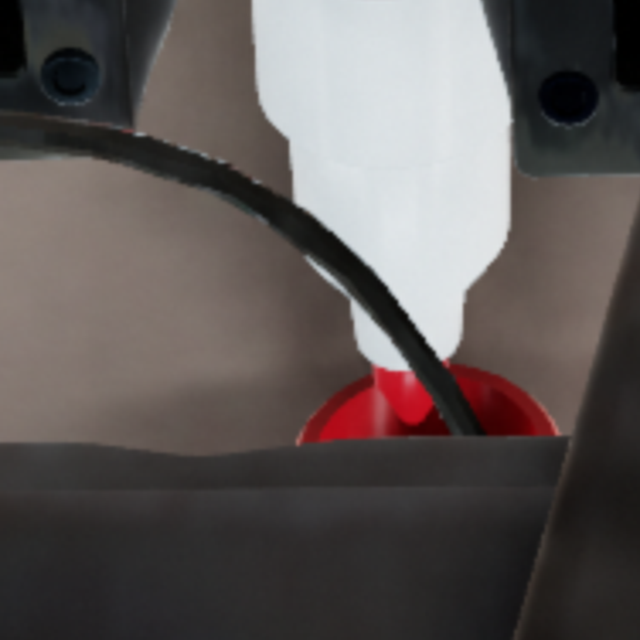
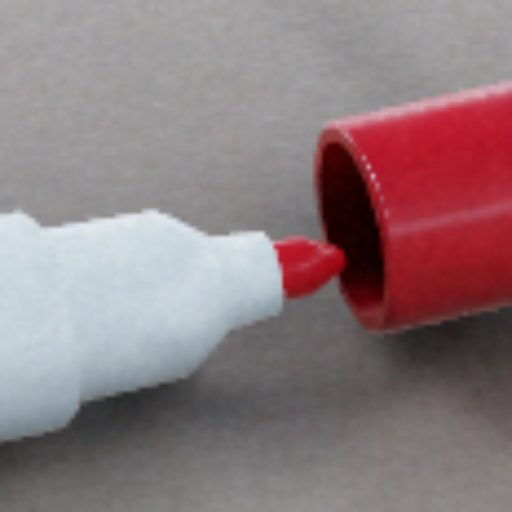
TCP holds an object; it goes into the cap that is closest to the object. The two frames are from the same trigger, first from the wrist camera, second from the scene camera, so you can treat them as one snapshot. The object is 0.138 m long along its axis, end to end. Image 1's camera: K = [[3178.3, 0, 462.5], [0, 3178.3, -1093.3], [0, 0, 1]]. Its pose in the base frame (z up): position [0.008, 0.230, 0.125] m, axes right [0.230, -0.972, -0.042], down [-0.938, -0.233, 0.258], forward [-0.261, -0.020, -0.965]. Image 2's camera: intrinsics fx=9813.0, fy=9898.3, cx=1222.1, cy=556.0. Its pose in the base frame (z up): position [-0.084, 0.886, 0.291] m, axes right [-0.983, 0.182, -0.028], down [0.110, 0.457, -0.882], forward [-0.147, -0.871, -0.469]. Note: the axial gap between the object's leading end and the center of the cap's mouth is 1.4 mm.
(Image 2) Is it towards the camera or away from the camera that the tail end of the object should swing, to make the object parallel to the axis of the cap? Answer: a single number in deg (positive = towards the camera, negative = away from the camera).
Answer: -1.1
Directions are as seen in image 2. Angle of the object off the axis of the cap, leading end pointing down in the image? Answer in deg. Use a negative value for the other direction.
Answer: 1.3
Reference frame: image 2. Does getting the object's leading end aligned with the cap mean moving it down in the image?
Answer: no
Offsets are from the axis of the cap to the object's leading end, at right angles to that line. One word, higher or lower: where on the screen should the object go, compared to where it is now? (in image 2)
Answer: higher
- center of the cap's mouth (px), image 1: [427, 453]
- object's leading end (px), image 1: [412, 414]
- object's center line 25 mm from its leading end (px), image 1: [396, 68]
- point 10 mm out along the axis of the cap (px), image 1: [422, 314]
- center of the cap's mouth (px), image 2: [351, 229]
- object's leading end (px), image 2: [341, 258]
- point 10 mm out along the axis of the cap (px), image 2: [229, 257]
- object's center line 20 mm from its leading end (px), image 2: [95, 309]
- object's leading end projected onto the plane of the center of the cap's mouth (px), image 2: [358, 254]
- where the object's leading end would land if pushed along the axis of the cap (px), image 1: [413, 432]
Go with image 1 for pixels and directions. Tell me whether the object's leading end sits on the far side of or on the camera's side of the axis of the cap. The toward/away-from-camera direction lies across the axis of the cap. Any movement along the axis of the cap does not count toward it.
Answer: far side
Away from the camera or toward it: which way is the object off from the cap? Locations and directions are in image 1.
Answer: away
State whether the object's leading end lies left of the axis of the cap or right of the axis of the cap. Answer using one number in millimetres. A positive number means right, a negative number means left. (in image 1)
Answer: -1
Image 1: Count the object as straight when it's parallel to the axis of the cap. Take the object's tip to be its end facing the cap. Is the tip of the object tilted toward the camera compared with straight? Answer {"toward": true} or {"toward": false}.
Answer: {"toward": false}
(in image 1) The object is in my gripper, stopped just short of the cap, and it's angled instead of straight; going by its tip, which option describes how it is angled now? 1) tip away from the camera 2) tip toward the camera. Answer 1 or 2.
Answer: 1
